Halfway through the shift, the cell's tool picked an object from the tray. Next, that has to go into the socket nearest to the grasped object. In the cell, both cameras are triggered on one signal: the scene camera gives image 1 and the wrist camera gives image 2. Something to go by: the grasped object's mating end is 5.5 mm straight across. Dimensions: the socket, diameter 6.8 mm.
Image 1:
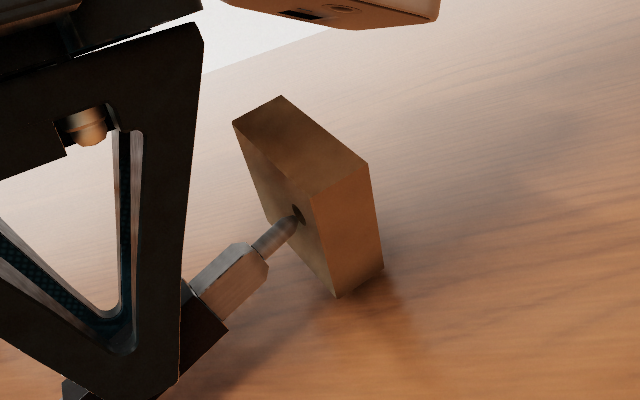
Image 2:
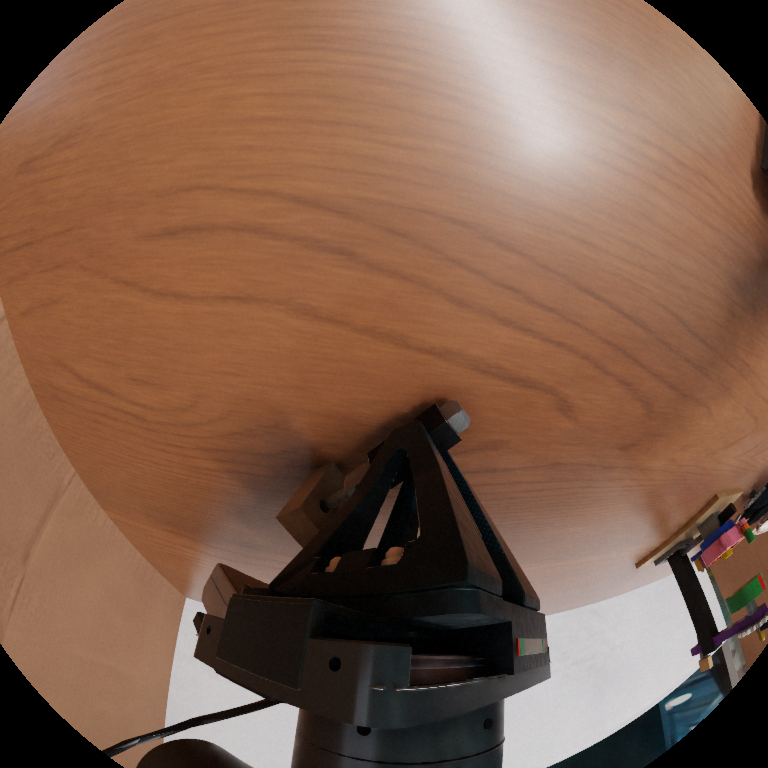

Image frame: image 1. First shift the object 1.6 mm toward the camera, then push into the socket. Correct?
No. Tilt the object's rear end 11 degrees up in the image and 4 degrees toward the camera, pivoting on its leading end. Then make that move, and slide it straight in.
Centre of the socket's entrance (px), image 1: (299, 215)
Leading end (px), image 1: (296, 217)
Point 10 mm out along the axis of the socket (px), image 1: (266, 234)
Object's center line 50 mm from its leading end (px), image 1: (149, 353)
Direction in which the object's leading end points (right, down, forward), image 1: [0.72, -0.66, 0.21]
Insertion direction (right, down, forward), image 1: [0.82, -0.50, 0.29]
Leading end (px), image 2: (327, 505)
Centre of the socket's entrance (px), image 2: (324, 506)
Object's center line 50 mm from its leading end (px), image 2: (411, 448)
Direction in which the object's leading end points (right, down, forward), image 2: [-0.77, 0.61, 0.18]
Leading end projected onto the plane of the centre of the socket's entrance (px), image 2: (326, 506)
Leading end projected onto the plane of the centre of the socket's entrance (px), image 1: (298, 216)
